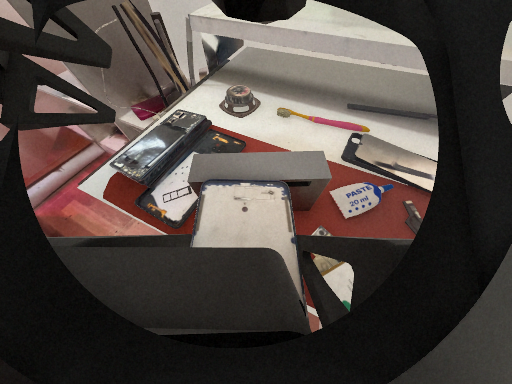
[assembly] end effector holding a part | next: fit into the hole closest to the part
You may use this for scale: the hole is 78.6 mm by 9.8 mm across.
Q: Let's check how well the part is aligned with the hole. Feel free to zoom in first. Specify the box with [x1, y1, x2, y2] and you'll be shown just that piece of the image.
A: [120, 94, 410, 384]
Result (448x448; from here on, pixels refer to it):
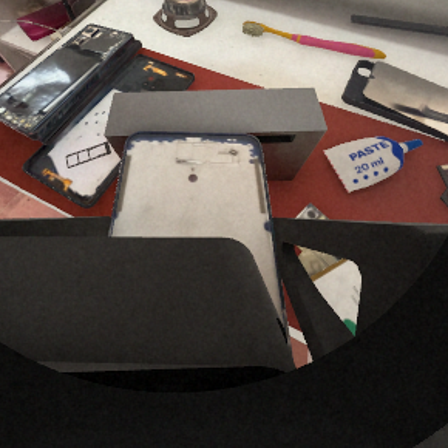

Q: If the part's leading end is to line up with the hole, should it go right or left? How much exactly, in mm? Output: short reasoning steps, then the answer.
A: Leading end at (194, 135), hole at (235, 140)
Gap along the axis ≈ 6.3 mm
Pushed straight in, it lands at (194, 126)
Its miss has a component of 39.8 px left
Scale that way ≈ 1.58 px/mm
Offset = 39.8 / 1.58 = 25.2 mm
Final answer: Right, 25.2 mm

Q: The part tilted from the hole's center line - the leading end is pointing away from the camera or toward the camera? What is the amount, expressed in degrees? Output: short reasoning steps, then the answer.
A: If it were straight, the part would be seen about 56° from end-on
It's seen about 56° from end-on
Its back end leans 56 - 56 = 0°
Final answer: 0°

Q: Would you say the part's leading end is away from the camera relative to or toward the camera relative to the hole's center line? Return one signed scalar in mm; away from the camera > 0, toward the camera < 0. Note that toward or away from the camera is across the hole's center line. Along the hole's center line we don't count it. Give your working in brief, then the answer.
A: Leading end at (194, 135), hole at (235, 140)
Gap along the axis ≈ 6.3 mm
Pushed straight in, it lands at (194, 126)
Its miss has a component of 15.1 px toward the camera
Scale that way ≈ 0.89 px/mm
Offset = 15.1 / 0.89 = 17.0 mm
Final answer: -17.0

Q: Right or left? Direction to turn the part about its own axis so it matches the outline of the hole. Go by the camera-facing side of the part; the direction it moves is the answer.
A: Left

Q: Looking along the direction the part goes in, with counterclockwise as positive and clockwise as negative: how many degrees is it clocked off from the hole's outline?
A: -5°

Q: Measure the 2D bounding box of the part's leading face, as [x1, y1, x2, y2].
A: [134, 130, 251, 140]

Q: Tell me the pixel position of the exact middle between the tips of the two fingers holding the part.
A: (193, 230)

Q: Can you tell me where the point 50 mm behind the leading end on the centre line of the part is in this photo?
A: (193, 220)

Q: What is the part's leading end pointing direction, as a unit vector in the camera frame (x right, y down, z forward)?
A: [-0.02, -0.86, 0.51]

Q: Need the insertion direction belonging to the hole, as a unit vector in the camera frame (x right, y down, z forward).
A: [-0.02, -0.86, 0.50]

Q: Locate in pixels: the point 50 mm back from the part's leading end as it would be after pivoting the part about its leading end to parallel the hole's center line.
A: (193, 220)
